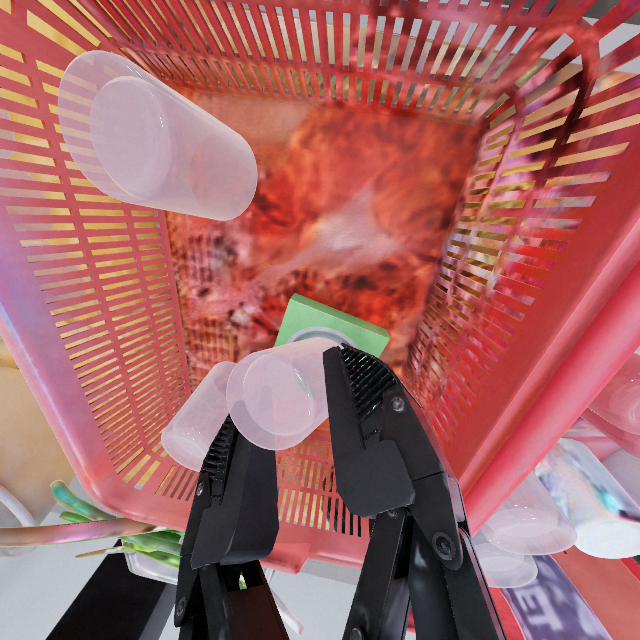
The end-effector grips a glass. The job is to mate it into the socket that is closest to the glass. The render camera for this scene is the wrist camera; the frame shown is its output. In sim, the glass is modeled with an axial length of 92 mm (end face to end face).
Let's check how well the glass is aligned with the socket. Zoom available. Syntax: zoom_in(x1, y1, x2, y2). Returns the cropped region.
zoom_in(180, 250, 470, 540)
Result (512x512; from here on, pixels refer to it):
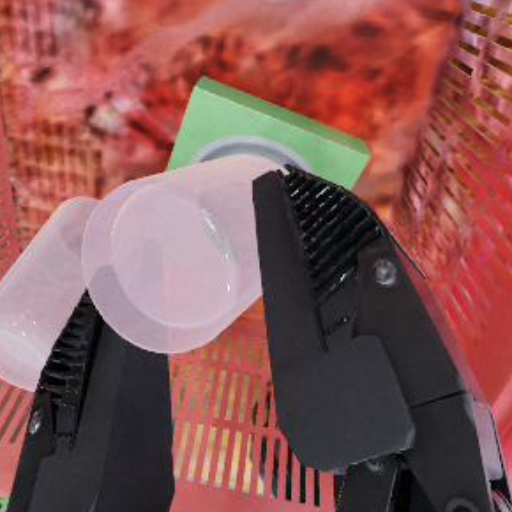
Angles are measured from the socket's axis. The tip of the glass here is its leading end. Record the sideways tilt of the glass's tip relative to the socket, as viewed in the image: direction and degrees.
Right, 17°
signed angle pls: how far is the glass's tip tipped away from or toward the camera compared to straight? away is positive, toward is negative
+24°
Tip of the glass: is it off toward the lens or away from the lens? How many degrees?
Away from the lens, 24°
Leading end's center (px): (251, 212)
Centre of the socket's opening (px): (252, 193)
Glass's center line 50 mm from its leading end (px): (209, 233)
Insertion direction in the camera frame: [0.11, -0.39, 0.91]
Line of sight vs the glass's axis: 21 deg
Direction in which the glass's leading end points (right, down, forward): [0.34, 0.06, 0.94]
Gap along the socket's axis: 16.8 mm
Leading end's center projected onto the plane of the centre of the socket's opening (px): (254, 194)
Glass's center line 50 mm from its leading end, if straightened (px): (238, 289)
